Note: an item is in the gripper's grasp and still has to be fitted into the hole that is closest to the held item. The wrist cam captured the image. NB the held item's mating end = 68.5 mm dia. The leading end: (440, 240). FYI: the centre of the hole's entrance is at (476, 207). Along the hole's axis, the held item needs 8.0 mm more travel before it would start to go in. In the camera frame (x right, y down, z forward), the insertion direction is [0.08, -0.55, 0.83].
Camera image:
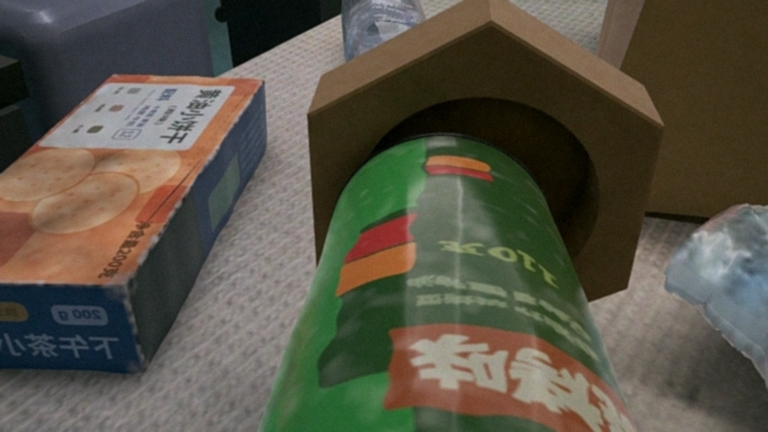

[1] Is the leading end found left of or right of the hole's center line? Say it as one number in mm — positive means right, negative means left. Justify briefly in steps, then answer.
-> Leading end at (440, 240), hole at (476, 207)
Gap along the axis ≈ 8.0 mm
Pushed straight in, it lands at (441, 225)
Its miss has a component of 35.3 px left
Scale that way ≈ 3.21 px/mm
Offset = 35.3 / 3.21 = 11.0 mm
Answer: -11.0
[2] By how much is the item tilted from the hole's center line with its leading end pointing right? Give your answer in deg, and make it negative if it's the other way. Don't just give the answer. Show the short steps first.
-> Leading end at (440, 240)
50 mm back along its center line: (441, 324)
If it were straight, that would be at (438, 355)
The difference has a component of 4.0 px right
At about 4.02 px/mm, that's 4.0 / 4.02 = 1.0 mm
Its tail end leans asin(1.0 / 50) = 1° that way, so its leading end points left
Answer: -1
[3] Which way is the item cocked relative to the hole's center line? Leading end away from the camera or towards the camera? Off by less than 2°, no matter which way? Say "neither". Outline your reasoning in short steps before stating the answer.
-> Leading end at (440, 240)
50 mm back along its center line: (441, 324)
If it were straight, that would be at (438, 355)
The difference has a component of 28.6 px towards the camera
At about 2.98 px/mm, that's 28.6 / 2.98 = 9.6 mm
Its tail end leans asin(9.6 / 50) = 11° that way, so its leading end points away from the camera
Answer: away
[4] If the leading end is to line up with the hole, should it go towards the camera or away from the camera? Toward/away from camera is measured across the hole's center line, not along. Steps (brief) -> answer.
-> Leading end at (440, 240), hole at (476, 207)
Gap along the axis ≈ 8.0 mm
Pushed straight in, it lands at (441, 225)
Its miss has a component of 17.5 px away from the camera
Scale that way ≈ 2.66 px/mm
Offset = 17.5 / 2.66 = 6.6 mm
Answer: towards
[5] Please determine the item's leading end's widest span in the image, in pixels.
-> 224
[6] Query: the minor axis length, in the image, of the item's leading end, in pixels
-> 203
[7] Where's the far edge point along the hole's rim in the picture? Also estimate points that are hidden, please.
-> (475, 300)
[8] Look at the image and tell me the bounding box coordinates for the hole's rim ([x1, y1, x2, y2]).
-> [356, 97, 599, 299]
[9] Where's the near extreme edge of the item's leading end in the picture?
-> (438, 132)
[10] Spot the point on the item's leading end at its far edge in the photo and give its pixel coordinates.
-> (443, 336)
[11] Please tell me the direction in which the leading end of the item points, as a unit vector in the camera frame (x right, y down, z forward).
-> [0.07, -0.38, 0.92]
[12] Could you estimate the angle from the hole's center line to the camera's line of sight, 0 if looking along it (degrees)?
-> 33
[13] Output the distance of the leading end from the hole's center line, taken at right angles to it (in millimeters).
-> 12.8
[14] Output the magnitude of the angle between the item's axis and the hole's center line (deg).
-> 11
